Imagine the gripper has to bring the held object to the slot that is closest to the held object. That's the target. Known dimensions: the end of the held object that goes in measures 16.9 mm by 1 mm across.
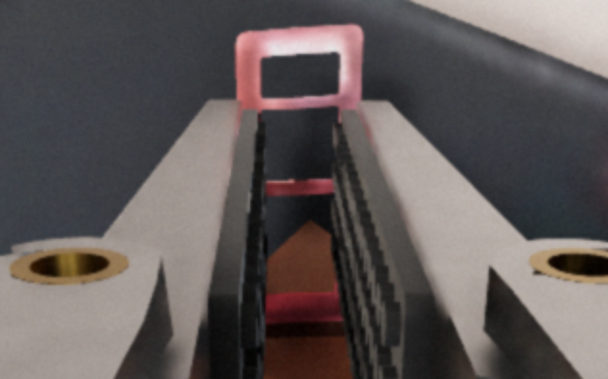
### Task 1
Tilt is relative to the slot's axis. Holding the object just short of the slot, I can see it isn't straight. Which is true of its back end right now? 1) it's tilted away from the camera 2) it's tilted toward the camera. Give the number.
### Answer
1
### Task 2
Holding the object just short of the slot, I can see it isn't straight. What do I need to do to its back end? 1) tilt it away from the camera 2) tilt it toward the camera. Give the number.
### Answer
2
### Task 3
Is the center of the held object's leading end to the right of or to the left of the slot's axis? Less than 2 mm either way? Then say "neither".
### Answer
Left
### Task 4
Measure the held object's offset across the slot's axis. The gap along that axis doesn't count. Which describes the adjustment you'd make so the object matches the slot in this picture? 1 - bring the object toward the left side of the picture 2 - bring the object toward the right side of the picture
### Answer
2
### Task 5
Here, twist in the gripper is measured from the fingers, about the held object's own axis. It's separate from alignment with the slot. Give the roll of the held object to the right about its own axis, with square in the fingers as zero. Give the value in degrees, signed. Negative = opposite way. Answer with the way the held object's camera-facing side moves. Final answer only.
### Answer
0
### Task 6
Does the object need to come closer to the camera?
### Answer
No.
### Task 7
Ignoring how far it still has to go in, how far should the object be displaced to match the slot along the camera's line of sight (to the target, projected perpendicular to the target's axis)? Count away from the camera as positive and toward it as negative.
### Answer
+2.2 mm
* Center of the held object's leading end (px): (296, 323)
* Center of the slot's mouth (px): (322, 328)
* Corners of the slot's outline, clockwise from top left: (250, 322), (392, 318), (396, 334), (250, 338)
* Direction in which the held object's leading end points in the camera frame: [0.00, 0.92, 0.39]
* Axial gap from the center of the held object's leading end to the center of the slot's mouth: 2.0 mm
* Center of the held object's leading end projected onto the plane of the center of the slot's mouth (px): (296, 336)
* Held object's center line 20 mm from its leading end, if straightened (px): (294, 187)
